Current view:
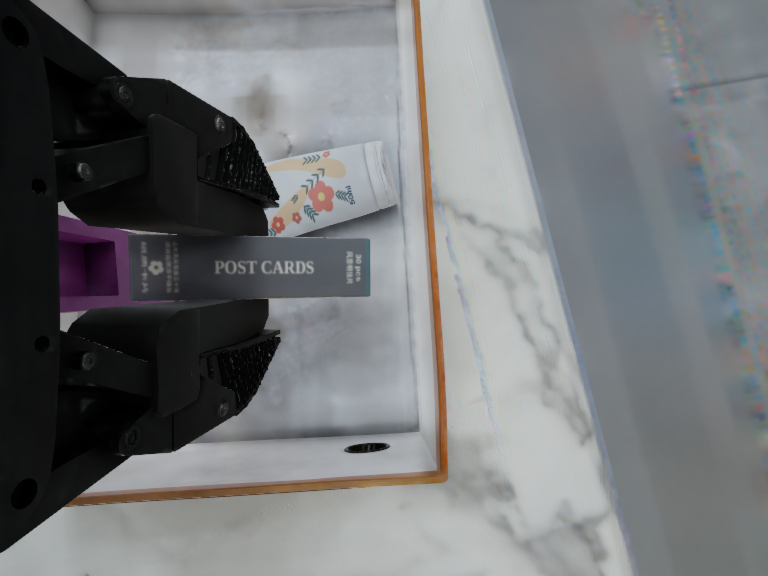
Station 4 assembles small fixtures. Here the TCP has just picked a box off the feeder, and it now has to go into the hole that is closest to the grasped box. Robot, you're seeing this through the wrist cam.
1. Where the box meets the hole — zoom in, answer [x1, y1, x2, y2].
[0, 70, 470, 540]
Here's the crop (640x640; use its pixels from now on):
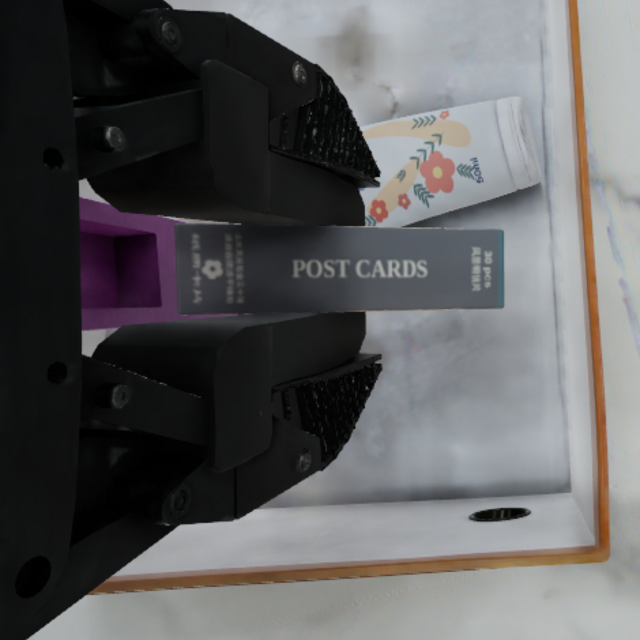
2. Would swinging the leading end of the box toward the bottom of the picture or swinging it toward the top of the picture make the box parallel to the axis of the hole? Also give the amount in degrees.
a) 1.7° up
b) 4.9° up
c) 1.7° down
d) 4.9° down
d
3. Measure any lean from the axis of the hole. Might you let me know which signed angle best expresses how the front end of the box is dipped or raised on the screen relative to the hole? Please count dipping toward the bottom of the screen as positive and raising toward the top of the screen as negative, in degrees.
-4.9°
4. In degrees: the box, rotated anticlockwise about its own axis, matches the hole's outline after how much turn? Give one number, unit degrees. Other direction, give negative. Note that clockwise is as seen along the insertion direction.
-3.2
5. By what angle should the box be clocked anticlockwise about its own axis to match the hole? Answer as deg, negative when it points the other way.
-3.2
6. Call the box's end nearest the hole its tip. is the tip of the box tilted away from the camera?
no
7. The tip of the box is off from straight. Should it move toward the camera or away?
away
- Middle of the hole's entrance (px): (103,265)
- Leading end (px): (193,269)
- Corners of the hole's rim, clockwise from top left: (23,208), (156,233), (161,307), (31,309)
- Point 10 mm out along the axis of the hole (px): (138,262)
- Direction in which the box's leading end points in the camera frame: [-0.95, 0.02, -0.33]
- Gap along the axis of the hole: 24.9 mm
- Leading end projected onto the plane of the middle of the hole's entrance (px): (106,276)
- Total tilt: 18.0°
